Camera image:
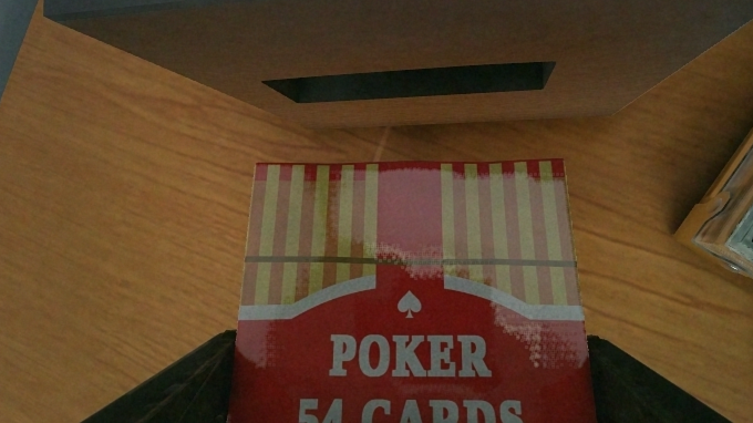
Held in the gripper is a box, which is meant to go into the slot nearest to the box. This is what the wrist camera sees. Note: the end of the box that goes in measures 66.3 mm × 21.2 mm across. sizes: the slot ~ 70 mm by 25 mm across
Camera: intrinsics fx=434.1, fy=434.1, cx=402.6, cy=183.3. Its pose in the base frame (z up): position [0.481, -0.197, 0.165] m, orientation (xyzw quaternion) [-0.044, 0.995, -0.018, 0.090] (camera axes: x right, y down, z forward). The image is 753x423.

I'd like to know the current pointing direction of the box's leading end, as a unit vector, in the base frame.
[0.13, -0.96, -0.25]
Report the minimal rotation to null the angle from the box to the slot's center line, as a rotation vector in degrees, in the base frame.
[-15, -2, -2]
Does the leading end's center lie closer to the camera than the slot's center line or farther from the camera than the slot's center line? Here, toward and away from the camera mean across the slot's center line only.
Closer
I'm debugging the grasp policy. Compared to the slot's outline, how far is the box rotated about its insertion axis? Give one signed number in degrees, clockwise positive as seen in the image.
9°
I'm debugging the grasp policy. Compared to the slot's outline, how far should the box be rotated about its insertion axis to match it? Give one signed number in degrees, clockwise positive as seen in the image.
-9°
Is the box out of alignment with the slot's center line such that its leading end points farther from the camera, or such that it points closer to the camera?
Farther
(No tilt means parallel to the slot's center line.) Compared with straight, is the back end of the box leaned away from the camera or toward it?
Toward the camera
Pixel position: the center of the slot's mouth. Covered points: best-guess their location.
[406, 85]
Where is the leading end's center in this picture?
[408, 173]
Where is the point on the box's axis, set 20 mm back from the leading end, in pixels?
[409, 260]
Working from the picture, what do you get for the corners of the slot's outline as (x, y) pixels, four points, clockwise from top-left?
[255, 80], [558, 59], [542, 89], [298, 103]
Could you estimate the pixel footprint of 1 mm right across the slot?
3.9
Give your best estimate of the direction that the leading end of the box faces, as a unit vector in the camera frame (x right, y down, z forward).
[0.00, -0.95, 0.30]
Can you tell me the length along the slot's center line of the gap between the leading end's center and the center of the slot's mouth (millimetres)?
23.3
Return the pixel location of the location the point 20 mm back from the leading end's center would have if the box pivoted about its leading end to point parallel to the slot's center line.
[409, 260]
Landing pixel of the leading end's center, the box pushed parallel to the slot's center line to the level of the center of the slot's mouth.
[407, 74]
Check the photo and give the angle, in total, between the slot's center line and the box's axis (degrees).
15
